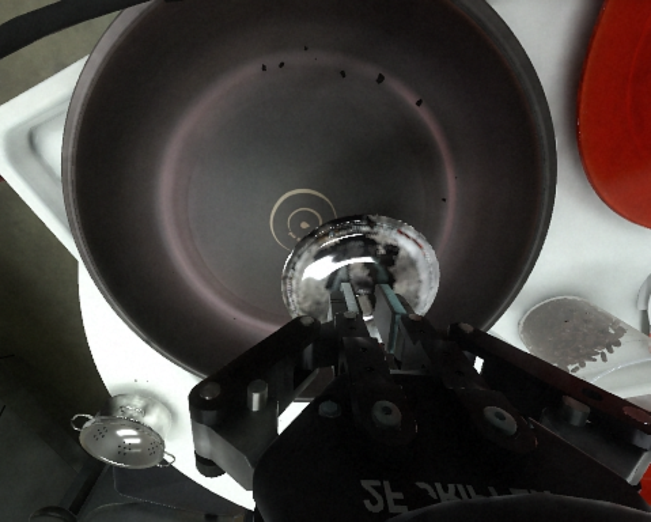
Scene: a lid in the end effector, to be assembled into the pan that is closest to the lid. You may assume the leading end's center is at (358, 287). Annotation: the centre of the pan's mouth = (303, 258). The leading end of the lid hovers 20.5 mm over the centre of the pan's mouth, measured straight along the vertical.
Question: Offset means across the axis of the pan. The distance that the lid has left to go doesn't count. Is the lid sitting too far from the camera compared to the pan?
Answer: Yes
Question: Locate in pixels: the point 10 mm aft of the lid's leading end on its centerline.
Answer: (360, 296)
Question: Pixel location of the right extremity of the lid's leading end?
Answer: (438, 280)
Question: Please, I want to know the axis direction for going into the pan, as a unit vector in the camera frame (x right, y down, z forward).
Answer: [0.03, -0.49, 0.87]
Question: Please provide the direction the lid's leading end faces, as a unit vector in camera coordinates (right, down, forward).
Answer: [0.03, -0.47, 0.88]
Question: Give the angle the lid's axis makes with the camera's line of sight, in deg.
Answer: 35
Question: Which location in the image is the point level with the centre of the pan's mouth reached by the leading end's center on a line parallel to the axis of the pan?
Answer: (354, 270)
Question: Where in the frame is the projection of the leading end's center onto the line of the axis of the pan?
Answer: (302, 274)
